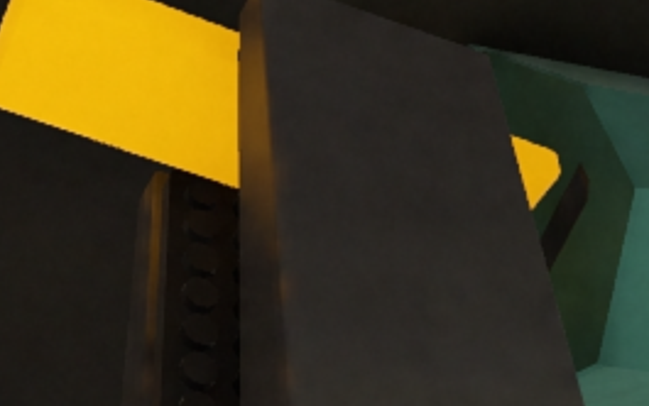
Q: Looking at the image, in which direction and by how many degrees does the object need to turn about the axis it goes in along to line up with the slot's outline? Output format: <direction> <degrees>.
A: counterclockwise 7
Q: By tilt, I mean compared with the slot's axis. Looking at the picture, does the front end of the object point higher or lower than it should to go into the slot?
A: lower
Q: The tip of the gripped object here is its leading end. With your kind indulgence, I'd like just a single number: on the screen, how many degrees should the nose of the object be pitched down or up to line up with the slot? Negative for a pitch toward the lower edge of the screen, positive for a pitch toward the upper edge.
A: +10°
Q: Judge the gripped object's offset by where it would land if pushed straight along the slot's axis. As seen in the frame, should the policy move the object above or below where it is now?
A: Below
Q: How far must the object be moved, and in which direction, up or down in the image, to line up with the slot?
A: 2.2 mm down
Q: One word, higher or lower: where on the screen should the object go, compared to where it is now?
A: lower
